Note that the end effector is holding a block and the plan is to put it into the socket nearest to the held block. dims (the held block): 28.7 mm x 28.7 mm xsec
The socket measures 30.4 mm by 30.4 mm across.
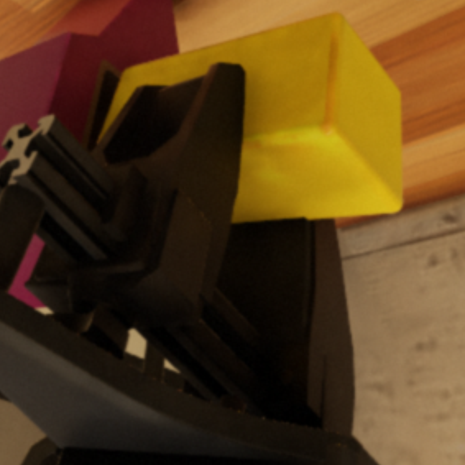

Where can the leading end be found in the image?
(140, 148)

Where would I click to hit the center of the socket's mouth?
(133, 150)

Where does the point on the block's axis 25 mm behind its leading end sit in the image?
(223, 133)

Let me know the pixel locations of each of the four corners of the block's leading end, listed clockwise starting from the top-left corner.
(121, 66), (186, 130), (160, 234), (84, 169)

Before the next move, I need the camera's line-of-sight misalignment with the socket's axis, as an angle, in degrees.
52

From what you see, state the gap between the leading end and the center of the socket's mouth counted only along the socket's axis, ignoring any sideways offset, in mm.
2

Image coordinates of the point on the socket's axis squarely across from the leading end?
(140, 148)

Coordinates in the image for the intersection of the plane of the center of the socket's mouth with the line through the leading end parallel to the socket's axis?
(133, 150)

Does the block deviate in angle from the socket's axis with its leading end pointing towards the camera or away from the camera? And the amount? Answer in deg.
3° away

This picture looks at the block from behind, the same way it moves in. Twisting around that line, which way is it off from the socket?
Clockwise.

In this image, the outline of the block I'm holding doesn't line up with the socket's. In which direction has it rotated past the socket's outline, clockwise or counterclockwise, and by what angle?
Clockwise, 5°.

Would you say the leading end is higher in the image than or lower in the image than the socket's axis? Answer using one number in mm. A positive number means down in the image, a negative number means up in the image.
0

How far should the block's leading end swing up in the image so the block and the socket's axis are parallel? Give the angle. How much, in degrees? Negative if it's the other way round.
-4

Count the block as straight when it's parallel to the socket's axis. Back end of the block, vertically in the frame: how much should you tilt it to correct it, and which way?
4°, up

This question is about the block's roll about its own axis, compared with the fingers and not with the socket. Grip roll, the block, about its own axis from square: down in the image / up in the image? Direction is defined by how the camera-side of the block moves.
down
